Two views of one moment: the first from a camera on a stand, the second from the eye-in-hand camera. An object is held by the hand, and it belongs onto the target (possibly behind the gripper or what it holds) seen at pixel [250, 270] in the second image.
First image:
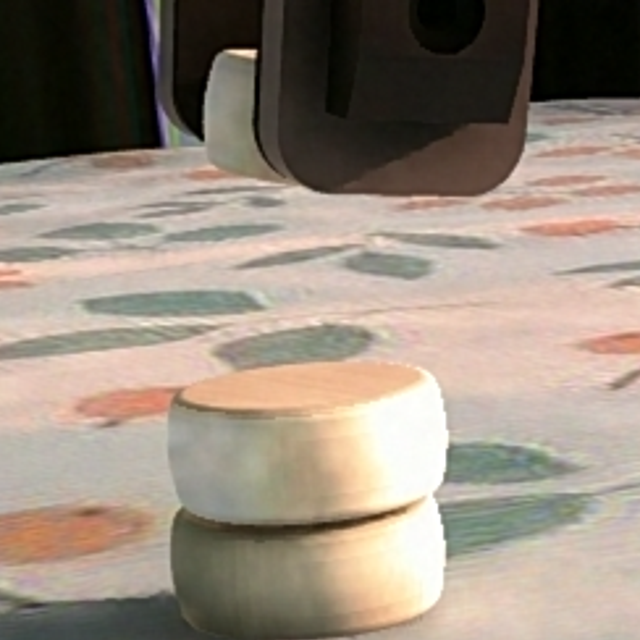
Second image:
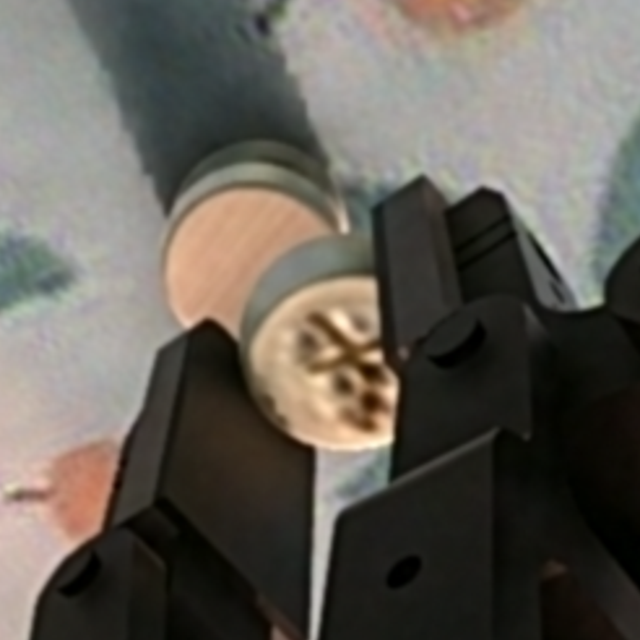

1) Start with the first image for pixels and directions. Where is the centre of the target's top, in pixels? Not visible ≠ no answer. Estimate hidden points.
[302, 383]
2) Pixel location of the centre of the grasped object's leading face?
[336, 180]
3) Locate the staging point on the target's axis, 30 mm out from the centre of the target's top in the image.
[270, 25]
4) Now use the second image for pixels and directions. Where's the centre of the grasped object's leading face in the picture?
[346, 319]
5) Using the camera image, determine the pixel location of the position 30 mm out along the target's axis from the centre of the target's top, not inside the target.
[232, 355]
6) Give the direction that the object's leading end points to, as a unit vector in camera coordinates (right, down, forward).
[-0.08, -0.46, 0.89]
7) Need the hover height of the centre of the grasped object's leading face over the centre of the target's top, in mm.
16.1
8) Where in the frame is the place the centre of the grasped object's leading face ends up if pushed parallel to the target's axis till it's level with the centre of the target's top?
[345, 277]
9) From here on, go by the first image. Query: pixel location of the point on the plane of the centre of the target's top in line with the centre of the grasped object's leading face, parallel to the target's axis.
[350, 358]
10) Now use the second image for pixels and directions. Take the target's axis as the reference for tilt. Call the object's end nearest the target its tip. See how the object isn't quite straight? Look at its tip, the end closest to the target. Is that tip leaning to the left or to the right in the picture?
Left
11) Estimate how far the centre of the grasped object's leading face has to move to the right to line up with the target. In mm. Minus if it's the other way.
-12.3
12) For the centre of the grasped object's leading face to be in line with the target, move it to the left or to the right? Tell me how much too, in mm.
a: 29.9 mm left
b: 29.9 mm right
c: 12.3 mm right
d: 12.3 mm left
d
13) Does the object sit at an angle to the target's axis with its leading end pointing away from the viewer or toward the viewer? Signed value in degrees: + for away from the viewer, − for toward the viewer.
-10
